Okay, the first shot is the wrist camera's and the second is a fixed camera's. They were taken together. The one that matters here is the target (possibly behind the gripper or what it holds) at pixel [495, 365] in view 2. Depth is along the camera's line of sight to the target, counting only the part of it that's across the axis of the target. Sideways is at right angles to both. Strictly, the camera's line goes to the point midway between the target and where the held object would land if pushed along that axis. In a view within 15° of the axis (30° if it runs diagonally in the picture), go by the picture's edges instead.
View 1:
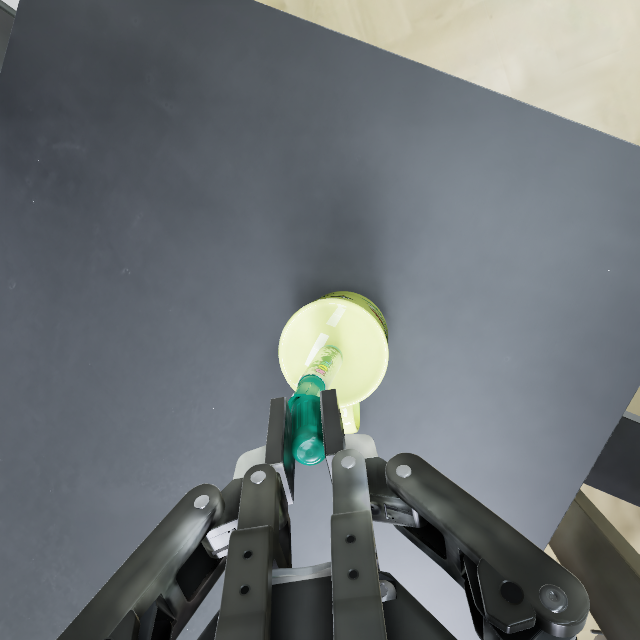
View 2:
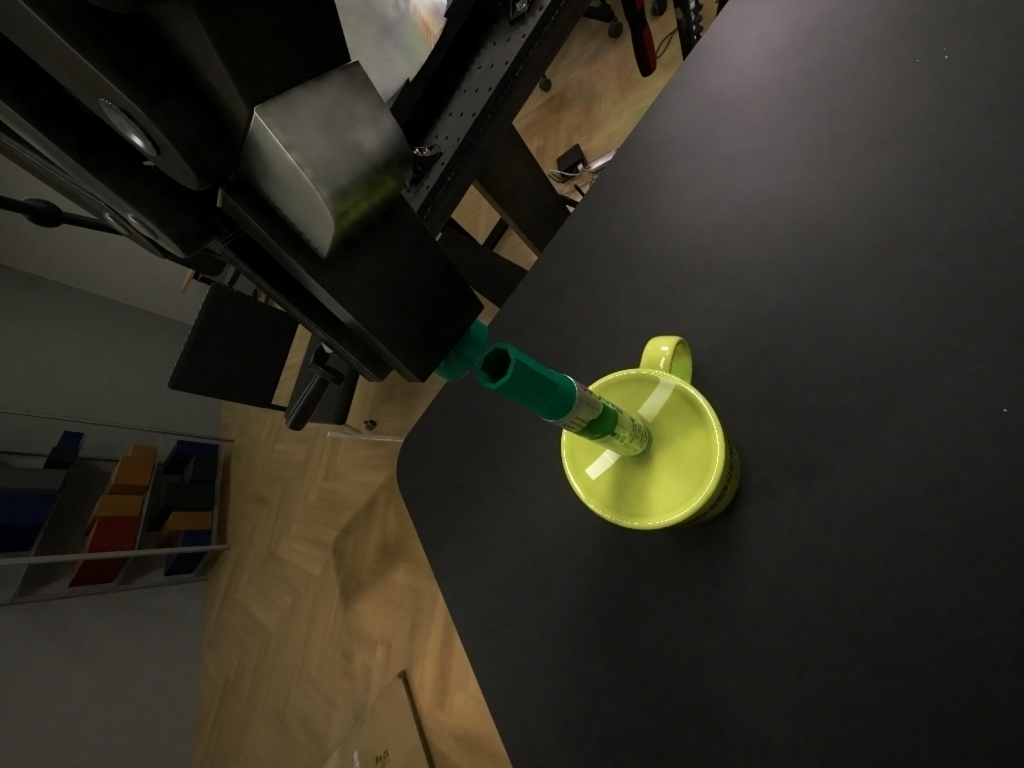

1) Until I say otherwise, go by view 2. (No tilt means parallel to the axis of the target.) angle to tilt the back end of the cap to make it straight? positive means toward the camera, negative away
+11.1°
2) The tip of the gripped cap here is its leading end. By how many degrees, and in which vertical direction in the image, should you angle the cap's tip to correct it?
7.4° up
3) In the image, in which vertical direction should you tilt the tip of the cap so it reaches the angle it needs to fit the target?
Up
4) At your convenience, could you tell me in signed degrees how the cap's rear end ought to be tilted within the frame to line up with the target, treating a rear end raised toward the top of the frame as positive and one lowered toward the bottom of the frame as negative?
-7.4°
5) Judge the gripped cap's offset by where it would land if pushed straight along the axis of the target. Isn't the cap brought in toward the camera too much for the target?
No
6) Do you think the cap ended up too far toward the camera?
No
